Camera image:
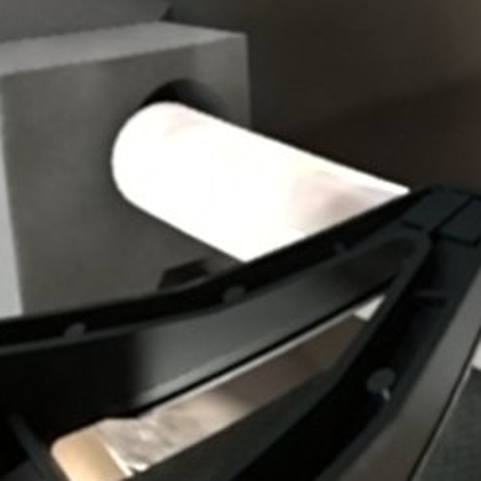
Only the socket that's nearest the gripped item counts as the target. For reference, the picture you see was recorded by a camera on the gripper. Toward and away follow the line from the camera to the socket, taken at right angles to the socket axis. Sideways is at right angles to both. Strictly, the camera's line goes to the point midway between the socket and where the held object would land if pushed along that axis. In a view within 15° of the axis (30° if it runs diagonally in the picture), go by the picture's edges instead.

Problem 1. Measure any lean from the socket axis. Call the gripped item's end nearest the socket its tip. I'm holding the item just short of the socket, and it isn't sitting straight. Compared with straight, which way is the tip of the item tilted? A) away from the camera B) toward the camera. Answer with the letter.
A
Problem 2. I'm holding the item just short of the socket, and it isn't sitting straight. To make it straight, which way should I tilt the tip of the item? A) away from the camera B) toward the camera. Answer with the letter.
B
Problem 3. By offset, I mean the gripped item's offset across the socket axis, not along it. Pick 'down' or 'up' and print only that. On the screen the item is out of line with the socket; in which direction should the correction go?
up
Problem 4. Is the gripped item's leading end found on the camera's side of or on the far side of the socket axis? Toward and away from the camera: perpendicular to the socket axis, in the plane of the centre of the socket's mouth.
camera's side
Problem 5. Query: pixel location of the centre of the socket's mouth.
(181, 136)
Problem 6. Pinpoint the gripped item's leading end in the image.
(162, 156)
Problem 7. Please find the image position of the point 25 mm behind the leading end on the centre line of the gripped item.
(219, 182)
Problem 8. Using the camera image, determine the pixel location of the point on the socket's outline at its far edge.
(225, 154)
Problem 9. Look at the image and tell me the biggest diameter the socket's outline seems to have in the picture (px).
118
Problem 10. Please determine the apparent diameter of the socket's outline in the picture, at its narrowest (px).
98
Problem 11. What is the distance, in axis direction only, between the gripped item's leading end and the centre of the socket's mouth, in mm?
3.0
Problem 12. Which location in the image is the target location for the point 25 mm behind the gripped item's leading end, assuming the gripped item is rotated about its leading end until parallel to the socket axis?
(229, 185)
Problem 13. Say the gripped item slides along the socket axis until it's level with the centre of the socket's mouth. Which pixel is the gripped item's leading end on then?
(155, 153)
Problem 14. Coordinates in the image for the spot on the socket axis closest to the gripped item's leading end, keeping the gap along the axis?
(188, 139)
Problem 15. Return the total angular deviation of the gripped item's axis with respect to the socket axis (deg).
5
